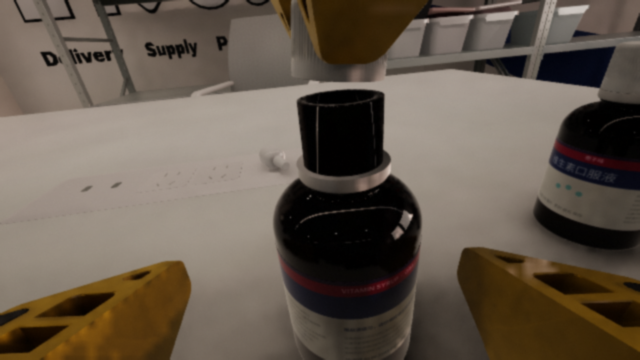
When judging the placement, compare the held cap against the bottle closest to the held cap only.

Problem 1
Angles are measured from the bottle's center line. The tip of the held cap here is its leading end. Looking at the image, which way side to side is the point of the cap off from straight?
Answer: Left

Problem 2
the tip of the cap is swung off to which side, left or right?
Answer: left

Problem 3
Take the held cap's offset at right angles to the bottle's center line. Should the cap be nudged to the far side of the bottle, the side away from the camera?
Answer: No

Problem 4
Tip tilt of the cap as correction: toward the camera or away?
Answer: As correction, the tip should be tilted 2° away from the camera.

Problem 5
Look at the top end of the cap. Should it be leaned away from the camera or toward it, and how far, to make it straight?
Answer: Toward the camera, 2 degrees

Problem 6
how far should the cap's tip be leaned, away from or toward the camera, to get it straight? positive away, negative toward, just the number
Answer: +2°
